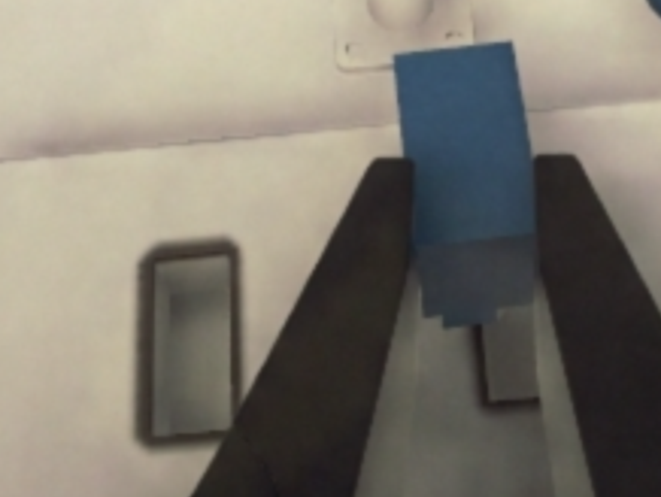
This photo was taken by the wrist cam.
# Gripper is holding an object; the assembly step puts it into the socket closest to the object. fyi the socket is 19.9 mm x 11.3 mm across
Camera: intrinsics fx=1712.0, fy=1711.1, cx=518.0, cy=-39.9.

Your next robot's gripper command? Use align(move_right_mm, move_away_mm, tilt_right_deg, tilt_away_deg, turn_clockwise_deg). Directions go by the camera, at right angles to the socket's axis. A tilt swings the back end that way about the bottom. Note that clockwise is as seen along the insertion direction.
align(6.6, -4.9, -1, -1, 2)
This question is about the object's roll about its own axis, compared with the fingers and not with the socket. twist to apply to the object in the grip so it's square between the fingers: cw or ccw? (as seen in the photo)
cw
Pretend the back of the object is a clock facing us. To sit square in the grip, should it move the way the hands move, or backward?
It should move the way the hands move, 7°.
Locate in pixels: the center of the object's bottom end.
(469,252)
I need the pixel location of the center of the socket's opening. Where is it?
(531,308)
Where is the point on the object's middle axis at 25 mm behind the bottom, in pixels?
(465,146)
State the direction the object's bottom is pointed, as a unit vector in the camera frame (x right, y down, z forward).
[-0.01, 0.55, 0.83]
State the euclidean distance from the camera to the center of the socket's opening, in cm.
19.1 cm
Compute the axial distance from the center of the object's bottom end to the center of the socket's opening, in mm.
4.3 mm
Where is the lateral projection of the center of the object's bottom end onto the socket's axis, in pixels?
(531,293)
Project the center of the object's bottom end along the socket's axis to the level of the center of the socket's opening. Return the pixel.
(470,267)
